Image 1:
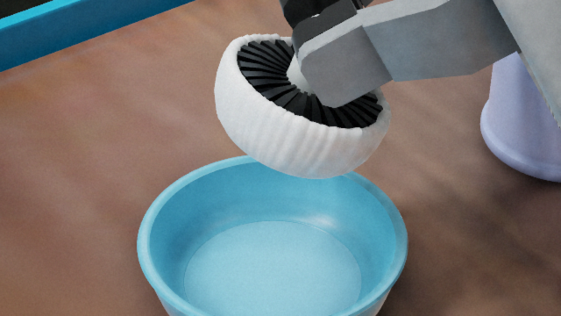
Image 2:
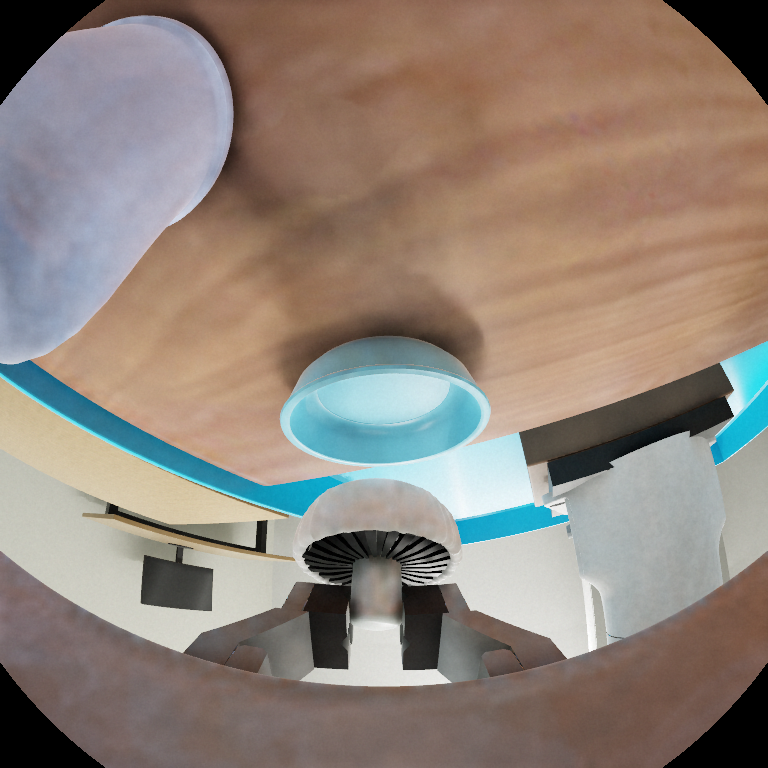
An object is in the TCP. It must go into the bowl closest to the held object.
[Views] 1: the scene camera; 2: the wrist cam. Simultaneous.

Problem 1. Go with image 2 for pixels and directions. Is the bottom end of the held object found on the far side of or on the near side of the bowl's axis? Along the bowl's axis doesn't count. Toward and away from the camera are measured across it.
Near side
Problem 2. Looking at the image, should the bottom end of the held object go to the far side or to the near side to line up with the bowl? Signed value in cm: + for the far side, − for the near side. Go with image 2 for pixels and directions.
0.4
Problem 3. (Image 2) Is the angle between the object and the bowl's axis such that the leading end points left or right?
Right
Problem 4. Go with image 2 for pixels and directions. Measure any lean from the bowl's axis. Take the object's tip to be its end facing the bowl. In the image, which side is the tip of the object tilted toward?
Right
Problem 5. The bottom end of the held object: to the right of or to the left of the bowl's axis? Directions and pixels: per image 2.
Left
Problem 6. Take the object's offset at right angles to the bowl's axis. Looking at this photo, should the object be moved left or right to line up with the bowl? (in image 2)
It should be moved right.
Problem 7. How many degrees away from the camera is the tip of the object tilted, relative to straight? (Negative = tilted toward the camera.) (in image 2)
22°
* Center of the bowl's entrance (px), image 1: [272, 235]
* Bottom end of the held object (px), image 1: [283, 140]
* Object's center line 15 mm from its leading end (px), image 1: [304, 93]
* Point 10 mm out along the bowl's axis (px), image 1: [272, 207]
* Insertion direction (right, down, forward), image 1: [0.00, 0.79, 0.62]
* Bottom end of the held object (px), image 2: [378, 511]
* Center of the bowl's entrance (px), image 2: [386, 431]
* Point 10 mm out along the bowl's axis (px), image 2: [387, 458]
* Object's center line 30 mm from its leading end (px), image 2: [376, 606]
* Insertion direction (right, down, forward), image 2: [-0.05, -0.83, 0.56]
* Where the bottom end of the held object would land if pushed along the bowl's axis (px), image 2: [375, 427]
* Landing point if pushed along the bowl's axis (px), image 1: [283, 225]
